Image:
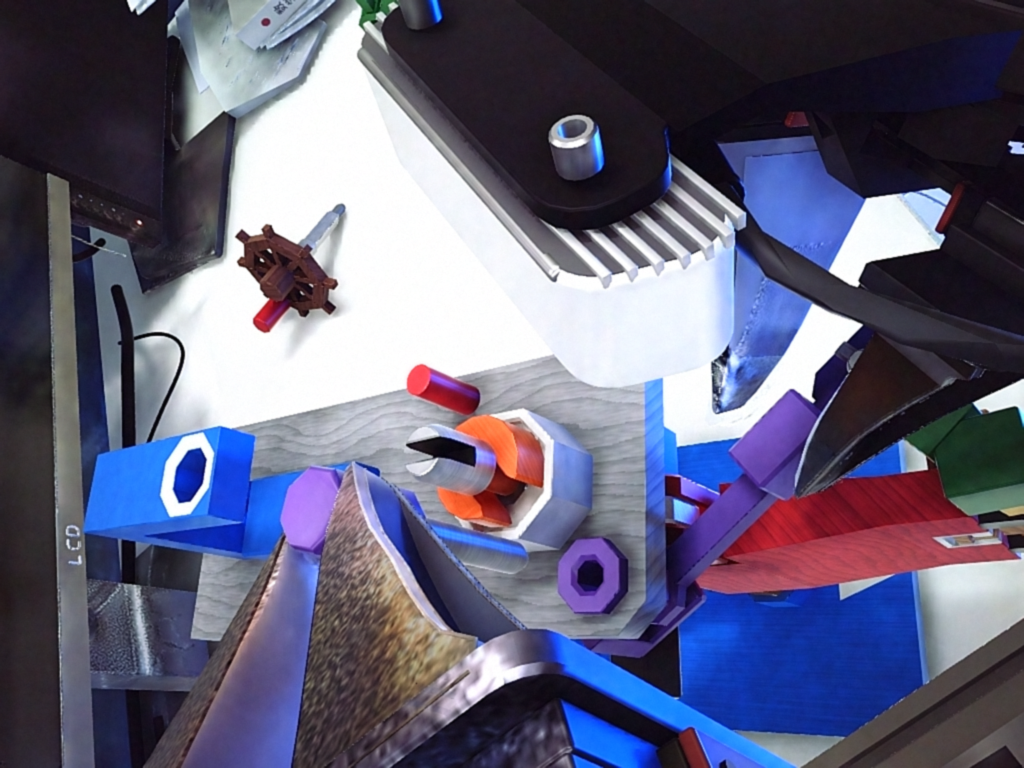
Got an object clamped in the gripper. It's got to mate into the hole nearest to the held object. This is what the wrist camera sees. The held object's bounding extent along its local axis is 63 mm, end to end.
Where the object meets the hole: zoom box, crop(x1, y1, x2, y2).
crop(390, 430, 680, 720)
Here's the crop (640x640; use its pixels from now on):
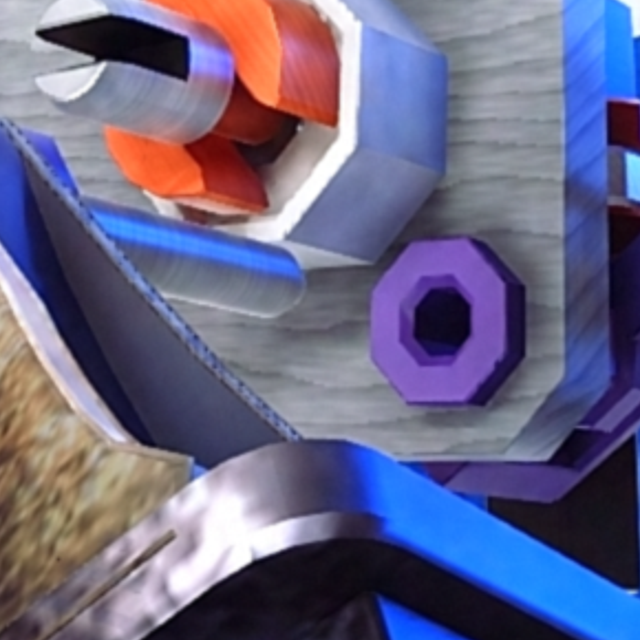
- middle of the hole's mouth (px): (436, 320)
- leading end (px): (289, 286)
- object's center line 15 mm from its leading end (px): (201, 264)
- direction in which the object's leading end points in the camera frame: [0.56, 0.29, 0.78]
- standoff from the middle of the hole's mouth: 29.8 mm
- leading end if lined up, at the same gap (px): (272, 282)
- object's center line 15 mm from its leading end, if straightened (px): (192, 263)
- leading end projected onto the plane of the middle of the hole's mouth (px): (453, 323)

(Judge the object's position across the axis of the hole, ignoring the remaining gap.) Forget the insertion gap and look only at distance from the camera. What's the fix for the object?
Move it away from the camera.

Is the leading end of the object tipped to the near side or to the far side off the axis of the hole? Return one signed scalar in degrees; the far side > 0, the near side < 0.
4

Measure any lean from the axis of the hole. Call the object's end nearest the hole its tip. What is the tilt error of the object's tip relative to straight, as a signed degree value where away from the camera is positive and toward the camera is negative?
+4°
